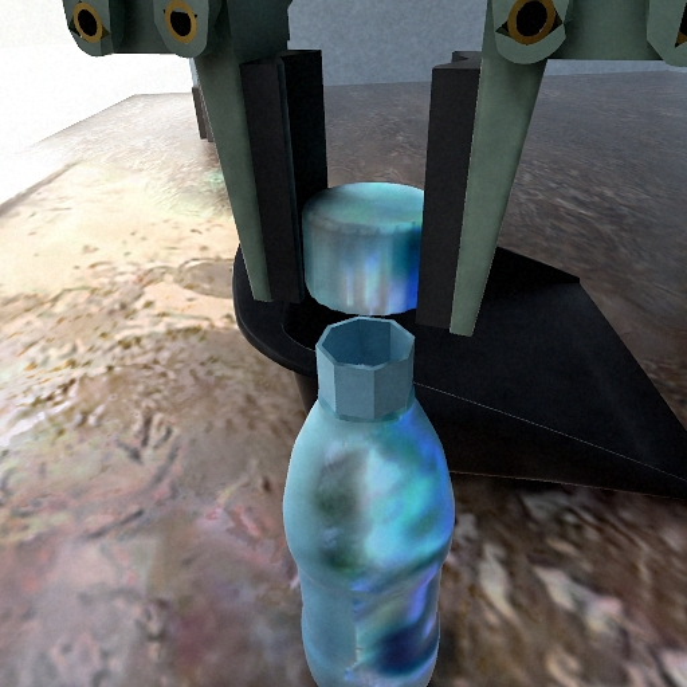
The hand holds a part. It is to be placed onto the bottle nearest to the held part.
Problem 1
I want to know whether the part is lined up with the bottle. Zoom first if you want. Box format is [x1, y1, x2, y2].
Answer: [250, 170, 550, 470]
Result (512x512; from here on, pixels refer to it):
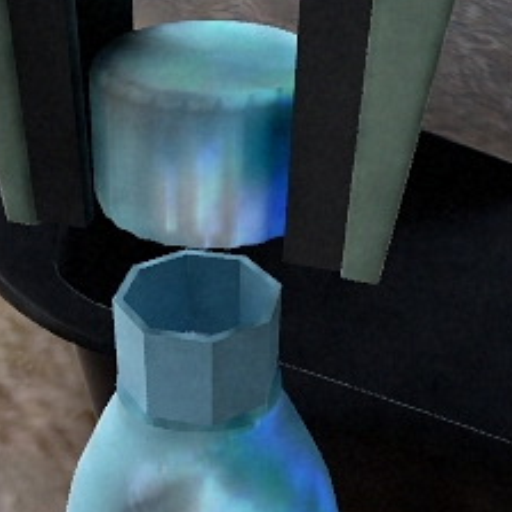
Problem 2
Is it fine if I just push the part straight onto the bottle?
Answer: No. Shift the part 1 mm to the left and 2 mm further from the camera. Then slide it straight on.
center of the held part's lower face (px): (207, 191)
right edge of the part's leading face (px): (320, 191)
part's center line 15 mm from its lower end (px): (209, 89)
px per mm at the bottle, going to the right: 6.4
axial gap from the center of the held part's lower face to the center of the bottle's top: 19 mm
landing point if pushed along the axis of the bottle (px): (207, 300)
